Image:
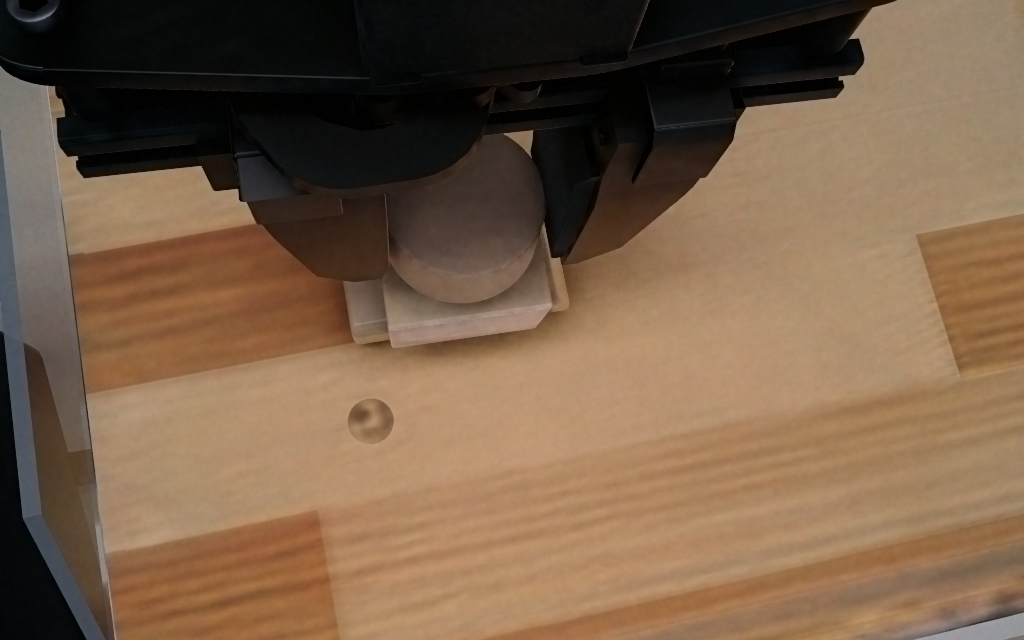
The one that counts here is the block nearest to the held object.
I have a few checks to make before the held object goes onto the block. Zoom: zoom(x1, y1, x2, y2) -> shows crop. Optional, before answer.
zoom(290, 50, 630, 390)
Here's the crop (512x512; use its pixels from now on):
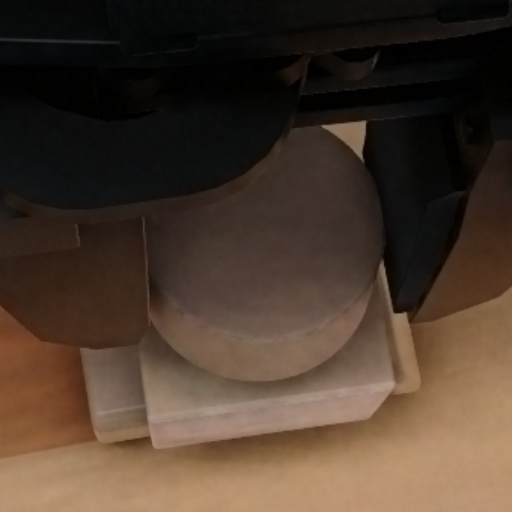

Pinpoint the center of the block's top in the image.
x=254, y=284

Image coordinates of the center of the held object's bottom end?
x=255, y=272

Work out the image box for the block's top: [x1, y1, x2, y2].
[113, 152, 398, 424]

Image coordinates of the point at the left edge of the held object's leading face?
x=138, y=262

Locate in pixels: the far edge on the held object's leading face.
x=263, y=165

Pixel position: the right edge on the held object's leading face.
x=371, y=281

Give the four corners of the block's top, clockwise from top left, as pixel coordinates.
x=113, y=182, x=357, y=152, x=398, y=389, x=146, y=424

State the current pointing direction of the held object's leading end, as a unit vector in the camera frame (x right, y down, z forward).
[-0.09, 0.28, 0.96]

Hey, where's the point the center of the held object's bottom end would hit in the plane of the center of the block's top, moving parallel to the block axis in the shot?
x=255, y=279

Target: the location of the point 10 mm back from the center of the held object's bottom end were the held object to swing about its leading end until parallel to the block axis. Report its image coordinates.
x=257, y=243

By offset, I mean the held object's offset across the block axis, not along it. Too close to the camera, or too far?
Too far.

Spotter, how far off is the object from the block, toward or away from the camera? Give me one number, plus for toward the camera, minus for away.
-0.6 mm

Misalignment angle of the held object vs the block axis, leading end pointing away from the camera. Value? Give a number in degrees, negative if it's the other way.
-3

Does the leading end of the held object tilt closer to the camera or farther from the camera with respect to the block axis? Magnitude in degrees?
3 deg closer
